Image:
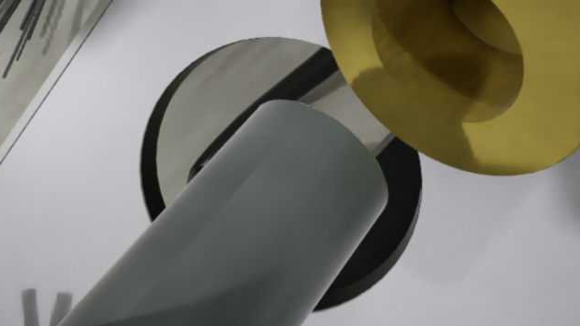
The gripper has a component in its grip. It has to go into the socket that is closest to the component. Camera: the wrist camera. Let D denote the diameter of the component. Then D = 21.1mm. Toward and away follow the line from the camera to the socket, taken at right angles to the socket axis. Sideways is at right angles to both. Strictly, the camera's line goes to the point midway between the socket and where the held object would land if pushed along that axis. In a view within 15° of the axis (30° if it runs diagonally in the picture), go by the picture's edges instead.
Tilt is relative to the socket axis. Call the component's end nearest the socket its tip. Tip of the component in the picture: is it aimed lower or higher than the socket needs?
higher
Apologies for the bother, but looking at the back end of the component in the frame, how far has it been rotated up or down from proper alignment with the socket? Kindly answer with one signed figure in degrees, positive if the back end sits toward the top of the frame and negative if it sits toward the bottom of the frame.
-7°
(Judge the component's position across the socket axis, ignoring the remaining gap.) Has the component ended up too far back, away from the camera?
Yes
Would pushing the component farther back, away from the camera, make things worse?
Yes
